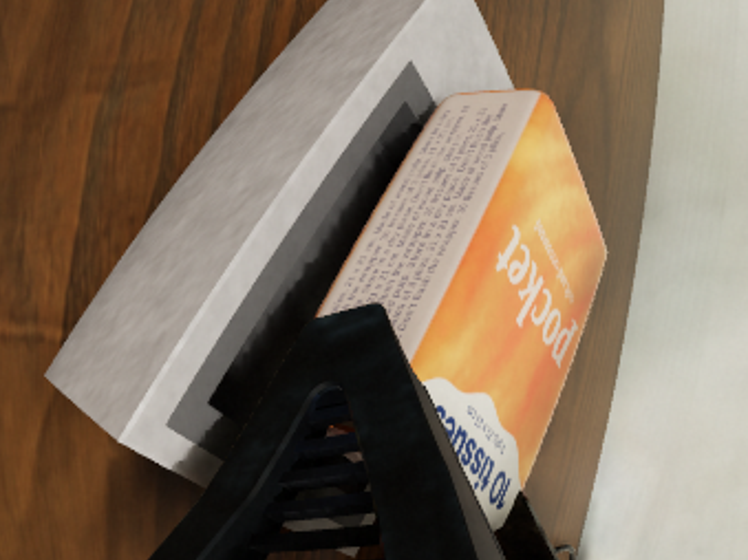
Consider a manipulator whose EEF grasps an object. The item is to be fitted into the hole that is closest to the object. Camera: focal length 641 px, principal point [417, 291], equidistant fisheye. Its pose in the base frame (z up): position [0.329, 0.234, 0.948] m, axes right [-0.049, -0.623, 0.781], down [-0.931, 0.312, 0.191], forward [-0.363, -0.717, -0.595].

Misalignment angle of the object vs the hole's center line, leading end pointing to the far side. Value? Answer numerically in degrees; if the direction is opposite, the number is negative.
-1
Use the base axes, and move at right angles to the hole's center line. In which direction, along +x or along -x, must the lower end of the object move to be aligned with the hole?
-x
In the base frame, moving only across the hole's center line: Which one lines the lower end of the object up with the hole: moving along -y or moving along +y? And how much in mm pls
1.4 mm +y
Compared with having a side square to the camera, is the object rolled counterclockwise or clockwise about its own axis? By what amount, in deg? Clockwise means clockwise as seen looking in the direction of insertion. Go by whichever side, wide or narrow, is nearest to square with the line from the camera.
27° clockwise
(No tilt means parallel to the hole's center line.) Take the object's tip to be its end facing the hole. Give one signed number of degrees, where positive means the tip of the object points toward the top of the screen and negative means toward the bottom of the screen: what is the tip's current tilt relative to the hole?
-4
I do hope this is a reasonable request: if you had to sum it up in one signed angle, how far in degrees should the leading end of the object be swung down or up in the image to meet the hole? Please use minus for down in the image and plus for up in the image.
+4°
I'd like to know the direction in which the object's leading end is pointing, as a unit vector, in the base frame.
[-0.05, 0.05, -1.00]
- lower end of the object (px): [417, 304]
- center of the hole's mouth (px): [379, 312]
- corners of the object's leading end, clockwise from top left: [433, 99], [513, 246], [401, 494], [263, 397]
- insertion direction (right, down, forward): [-0.78, -0.19, 0.59]
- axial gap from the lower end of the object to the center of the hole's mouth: 9.6 mm
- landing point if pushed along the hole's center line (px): [382, 295]
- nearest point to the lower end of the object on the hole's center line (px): [413, 321]
